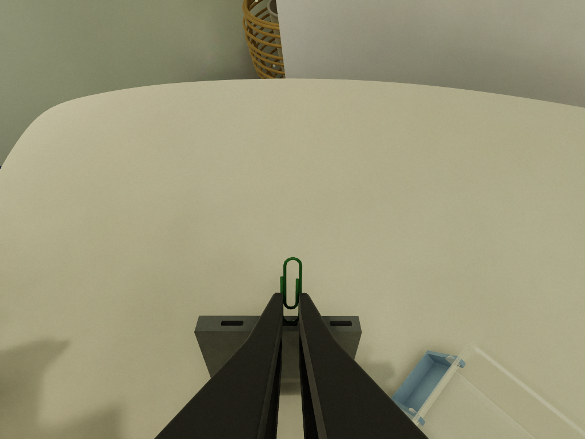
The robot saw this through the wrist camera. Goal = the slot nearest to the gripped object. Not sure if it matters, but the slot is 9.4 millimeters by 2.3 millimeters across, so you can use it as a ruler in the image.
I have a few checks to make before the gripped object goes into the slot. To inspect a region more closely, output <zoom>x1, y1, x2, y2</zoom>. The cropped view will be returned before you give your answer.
<zoom>240, 250, 360, 370</zoom>
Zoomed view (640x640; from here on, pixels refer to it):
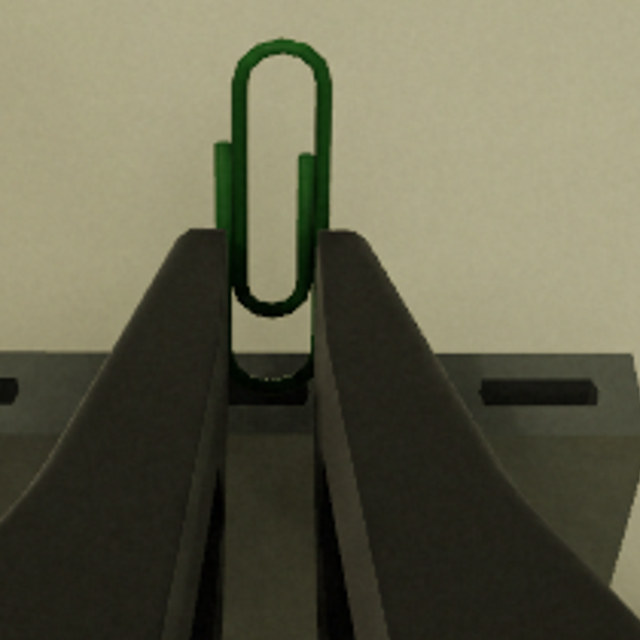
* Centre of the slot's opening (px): (249, 391)
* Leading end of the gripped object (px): (271, 394)
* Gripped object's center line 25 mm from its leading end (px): (273, 94)
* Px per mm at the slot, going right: 12.9
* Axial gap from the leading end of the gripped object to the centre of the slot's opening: 6 mm
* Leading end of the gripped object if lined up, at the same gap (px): (248, 348)
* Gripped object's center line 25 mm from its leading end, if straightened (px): (272, 169)
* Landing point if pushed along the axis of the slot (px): (271, 437)

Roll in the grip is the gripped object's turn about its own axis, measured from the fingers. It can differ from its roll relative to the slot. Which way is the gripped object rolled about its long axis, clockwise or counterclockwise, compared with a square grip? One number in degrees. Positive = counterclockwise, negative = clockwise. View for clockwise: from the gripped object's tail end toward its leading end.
+1

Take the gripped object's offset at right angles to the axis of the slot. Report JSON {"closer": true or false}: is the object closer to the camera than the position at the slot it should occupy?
{"closer": true}

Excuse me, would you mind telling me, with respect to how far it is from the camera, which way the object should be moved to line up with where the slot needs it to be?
Farther from the camera

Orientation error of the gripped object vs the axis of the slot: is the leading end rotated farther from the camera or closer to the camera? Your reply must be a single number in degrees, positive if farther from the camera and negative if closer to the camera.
-18

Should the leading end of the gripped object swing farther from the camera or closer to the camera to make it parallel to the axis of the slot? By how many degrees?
Farther, 18°

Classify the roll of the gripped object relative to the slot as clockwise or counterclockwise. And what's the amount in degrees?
Counterclockwise, 1°
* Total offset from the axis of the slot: 4 mm
